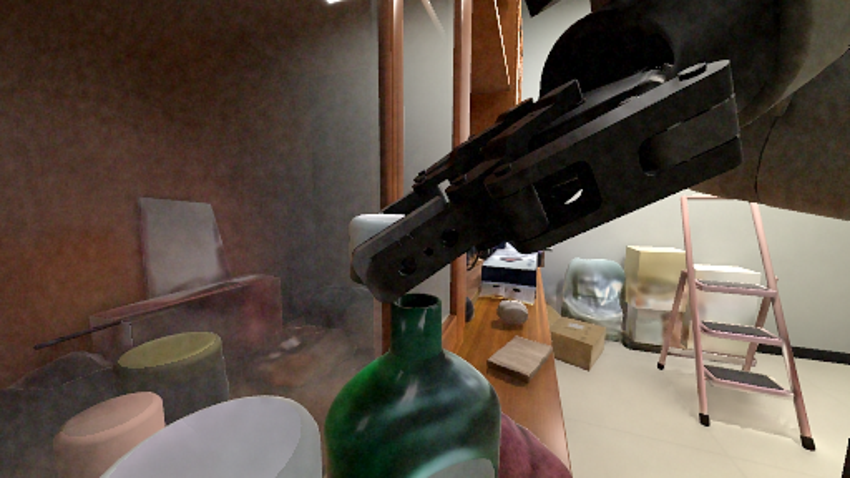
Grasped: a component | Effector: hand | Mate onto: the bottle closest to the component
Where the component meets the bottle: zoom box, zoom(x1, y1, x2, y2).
zoom(300, 150, 510, 360)
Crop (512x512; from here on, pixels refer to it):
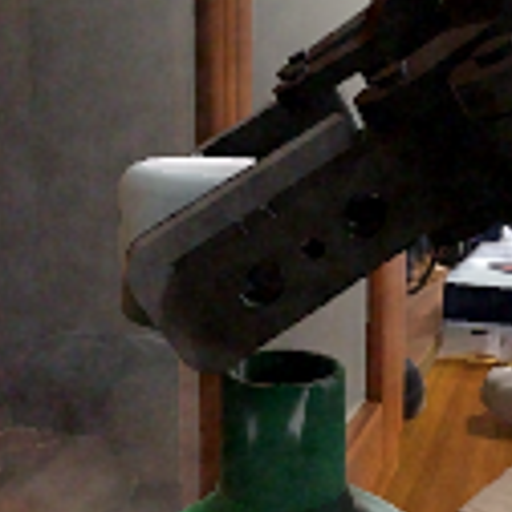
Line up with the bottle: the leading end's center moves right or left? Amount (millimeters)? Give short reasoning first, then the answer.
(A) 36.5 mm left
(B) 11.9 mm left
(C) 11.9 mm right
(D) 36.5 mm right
Leading end at (214,304), bottle at (283,367)
Gap along the axis ≈ 12.5 mm
Pushed straight on, it lands at (215,374)
Its miss has a component of 68.1 px left
Scale that way ≈ 5.73 px/mm
Offset = 68.1 / 5.73 = 11.9 mm
=> C
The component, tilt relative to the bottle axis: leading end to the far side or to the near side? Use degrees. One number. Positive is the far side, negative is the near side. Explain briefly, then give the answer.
If it were straight, the component would be seen about 76° from end-on
It's seen about 72° from end-on
Its upper end leans 76 - 72 = 4° to the near side, so its leading end points to the far side
=> 4
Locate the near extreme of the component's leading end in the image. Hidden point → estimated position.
(209,336)
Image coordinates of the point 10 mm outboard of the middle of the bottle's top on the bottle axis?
(283,313)
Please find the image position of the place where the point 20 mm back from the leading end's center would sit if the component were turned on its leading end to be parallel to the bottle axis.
(212,187)
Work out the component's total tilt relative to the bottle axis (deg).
5°
